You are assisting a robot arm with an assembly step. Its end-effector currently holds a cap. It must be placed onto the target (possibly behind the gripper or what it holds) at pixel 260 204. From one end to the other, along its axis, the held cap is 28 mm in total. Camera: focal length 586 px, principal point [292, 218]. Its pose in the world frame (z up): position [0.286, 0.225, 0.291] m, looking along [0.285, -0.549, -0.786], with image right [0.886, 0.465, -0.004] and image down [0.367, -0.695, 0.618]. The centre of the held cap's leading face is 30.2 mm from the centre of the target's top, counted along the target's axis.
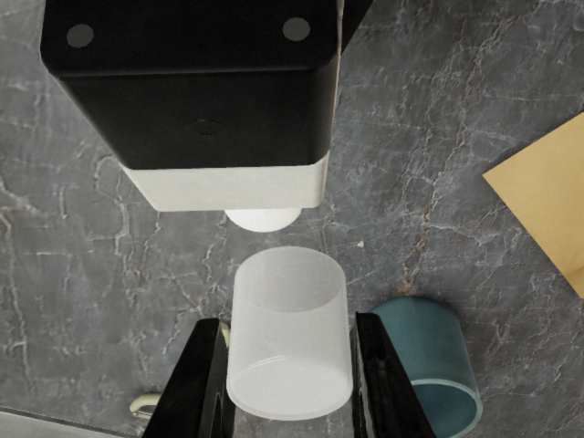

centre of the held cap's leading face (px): [290, 282]
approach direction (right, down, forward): [0.00, -0.62, 0.79]
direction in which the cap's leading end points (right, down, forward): [0.00, -0.72, 0.69]
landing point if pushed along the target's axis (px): [290, 203]
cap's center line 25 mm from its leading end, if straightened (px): [289, 371]
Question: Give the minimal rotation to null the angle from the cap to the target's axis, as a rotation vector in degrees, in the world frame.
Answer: [-7, -4, 0]
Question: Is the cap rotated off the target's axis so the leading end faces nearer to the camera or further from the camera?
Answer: nearer
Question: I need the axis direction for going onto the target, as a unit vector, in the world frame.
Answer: [0.00, 0.00, -1.00]
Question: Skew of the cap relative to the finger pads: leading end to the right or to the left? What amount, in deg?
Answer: right, 1°
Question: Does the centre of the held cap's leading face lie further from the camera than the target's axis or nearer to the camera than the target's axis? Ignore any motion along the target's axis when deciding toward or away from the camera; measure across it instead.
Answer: nearer
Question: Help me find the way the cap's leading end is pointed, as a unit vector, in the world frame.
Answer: [-0.07, 0.12, -0.99]
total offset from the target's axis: 8.3 mm
